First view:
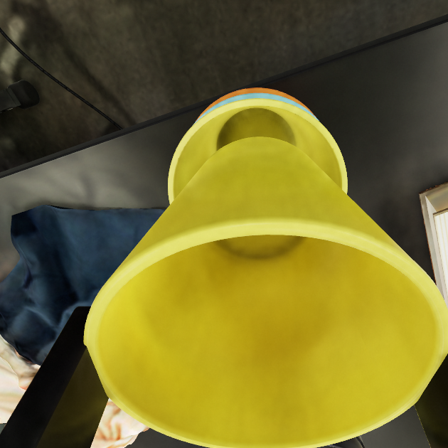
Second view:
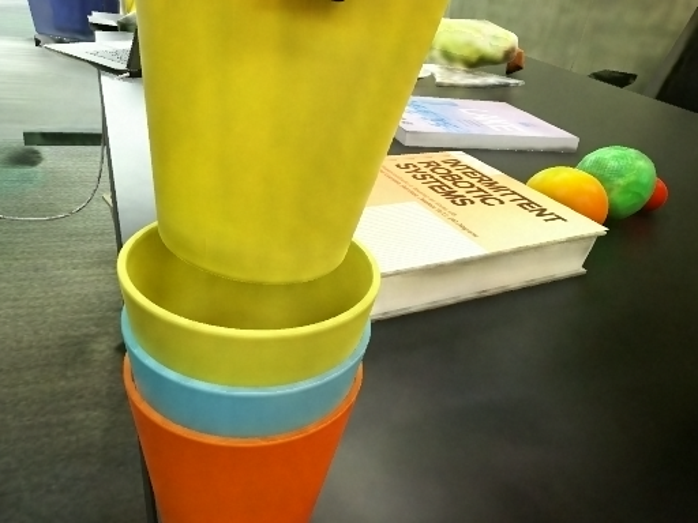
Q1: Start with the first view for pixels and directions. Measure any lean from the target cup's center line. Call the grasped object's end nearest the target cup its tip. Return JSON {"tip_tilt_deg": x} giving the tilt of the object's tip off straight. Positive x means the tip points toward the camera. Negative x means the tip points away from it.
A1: {"tip_tilt_deg": 4.1}
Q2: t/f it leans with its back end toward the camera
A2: false
